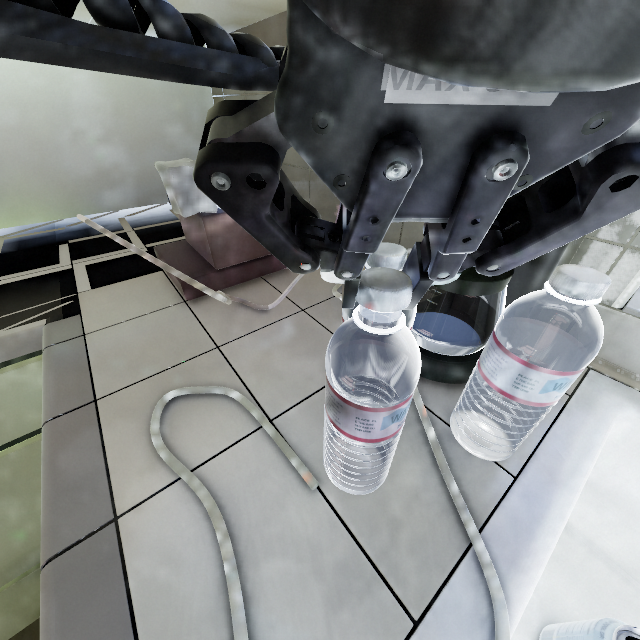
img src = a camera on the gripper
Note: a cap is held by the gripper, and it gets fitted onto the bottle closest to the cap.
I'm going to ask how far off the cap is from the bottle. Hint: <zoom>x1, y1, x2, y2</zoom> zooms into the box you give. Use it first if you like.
<zoom>330, 280, 430, 380</zoom>
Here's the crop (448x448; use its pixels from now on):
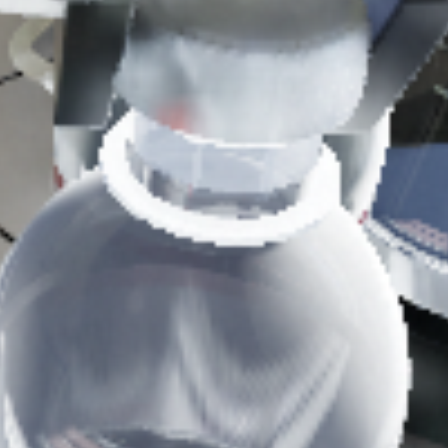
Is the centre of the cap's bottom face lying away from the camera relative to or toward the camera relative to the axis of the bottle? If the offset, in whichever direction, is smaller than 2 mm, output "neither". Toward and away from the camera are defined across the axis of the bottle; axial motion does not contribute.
Toward
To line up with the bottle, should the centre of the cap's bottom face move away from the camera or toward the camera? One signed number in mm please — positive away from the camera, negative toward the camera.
7
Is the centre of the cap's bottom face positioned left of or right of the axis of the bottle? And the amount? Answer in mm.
0 mm
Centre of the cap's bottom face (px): x=232, y=77
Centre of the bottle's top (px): x=230, y=94
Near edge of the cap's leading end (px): x=220, y=145
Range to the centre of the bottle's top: 16.5 cm
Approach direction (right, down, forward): [0.00, 0.79, 0.61]
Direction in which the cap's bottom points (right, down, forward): [0.00, 0.81, 0.59]
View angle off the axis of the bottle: 57.3°
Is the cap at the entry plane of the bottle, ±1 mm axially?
No
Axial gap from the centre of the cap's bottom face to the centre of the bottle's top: 7 mm
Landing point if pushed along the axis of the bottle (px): x=224, y=125
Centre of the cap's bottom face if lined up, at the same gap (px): x=238, y=47
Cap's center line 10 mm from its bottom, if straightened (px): x=244, y=4
